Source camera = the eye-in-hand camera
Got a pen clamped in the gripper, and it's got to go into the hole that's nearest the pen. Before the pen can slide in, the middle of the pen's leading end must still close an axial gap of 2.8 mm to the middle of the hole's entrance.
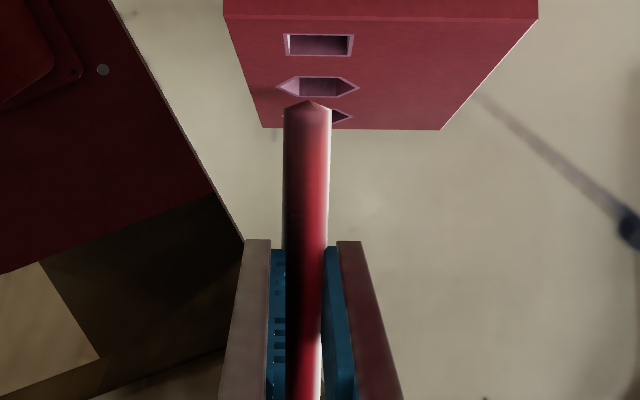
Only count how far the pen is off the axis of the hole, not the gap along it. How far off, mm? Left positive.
2.0 mm
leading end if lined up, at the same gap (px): [317, 100]
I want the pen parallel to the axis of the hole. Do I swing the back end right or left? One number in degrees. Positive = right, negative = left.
0.7
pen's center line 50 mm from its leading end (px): [302, 313]
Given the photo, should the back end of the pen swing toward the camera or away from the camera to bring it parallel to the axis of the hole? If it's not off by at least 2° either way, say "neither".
toward
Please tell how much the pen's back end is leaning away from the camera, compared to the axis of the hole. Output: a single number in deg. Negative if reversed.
22.2
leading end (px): [308, 99]
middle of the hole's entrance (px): [317, 87]
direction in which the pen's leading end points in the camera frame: [0.03, -0.96, -0.28]
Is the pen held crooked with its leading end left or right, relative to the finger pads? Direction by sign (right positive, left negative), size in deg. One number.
-0.4
